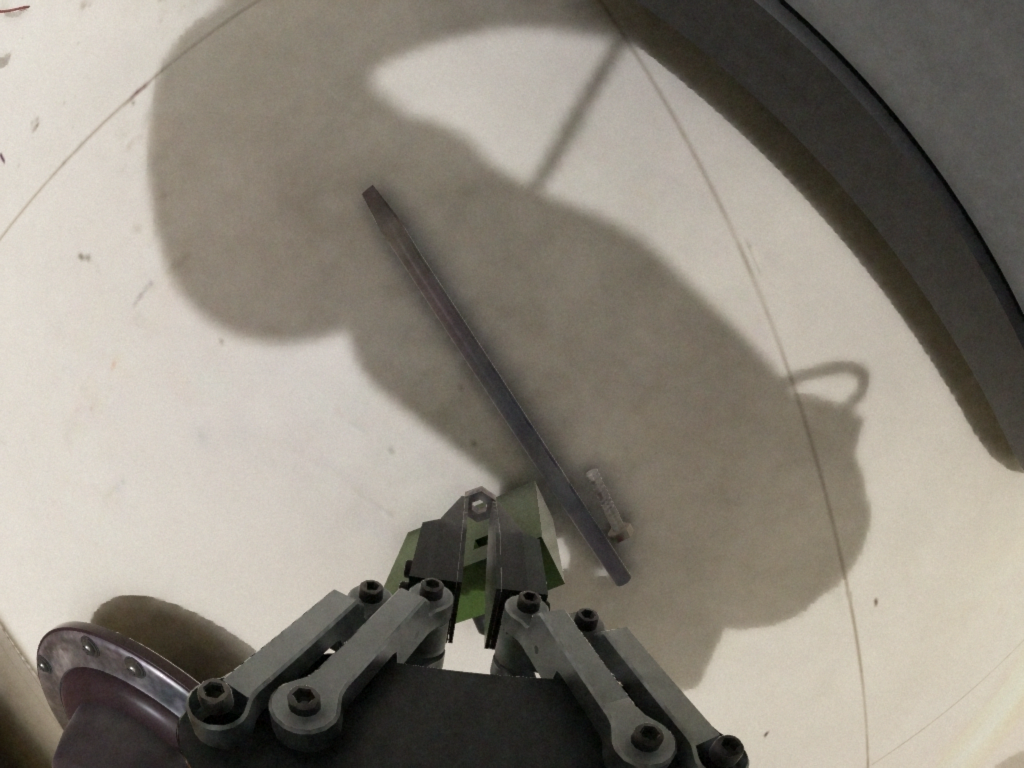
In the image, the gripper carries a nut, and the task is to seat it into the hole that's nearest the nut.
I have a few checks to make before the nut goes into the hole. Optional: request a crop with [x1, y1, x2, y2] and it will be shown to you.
[450, 490, 550, 590]
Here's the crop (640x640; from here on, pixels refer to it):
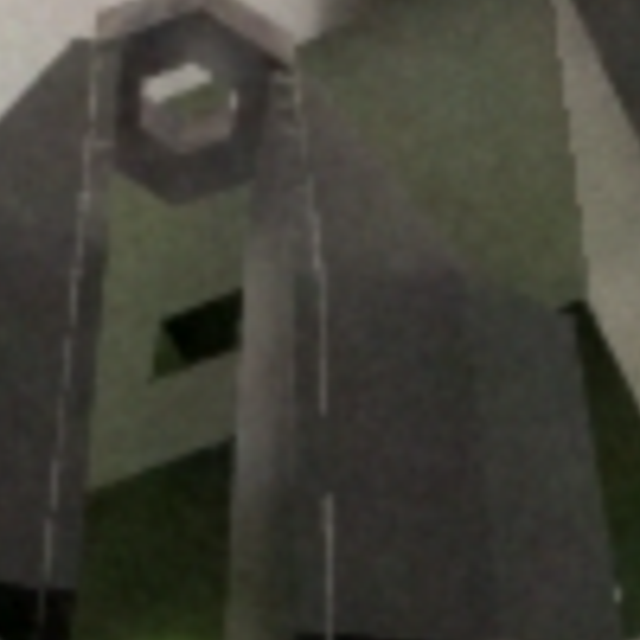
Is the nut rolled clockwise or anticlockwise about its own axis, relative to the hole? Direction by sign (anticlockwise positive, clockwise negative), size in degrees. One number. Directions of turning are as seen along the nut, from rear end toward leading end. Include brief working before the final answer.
Across its leading end, its midline runs from [160, 194] to [294, 147]
Matched to the hole, that would run from [160, 195] to [294, 146]
So it's rolled about 1° clockwise
Answer: -1
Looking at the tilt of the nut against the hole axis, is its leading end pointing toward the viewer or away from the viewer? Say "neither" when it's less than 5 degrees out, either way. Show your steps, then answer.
If it were straight, the nut would be seen about 70° from end-on
It's seen about 63° from end-on
Its rear end leans 70 - 63 = 7° toward the viewer, so its leading end points away from the viewer
Answer: Away
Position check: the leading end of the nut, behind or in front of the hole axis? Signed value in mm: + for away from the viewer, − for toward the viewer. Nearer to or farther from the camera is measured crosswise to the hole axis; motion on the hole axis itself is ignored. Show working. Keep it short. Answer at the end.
Leading end at [227, 171], hole at [287, 298]
Gap along the axis ≈ 9.4 mm
Pushed straight in, it lands at [300, 311]
Its miss has a component of 17.3 px toward the viewer
Scale that way ≈ 6.9 px/mm
Offset = 17.3 / 6.9 = 2.5 mm
Answer: -2.5
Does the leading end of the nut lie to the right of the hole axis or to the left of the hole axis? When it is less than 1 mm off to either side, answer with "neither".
neither
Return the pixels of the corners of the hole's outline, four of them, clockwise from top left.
[159, 319], [421, 215], [422, 275], [149, 383]
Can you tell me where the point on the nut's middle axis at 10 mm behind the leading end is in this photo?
[153, 20]
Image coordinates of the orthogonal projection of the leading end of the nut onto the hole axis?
[215, 159]
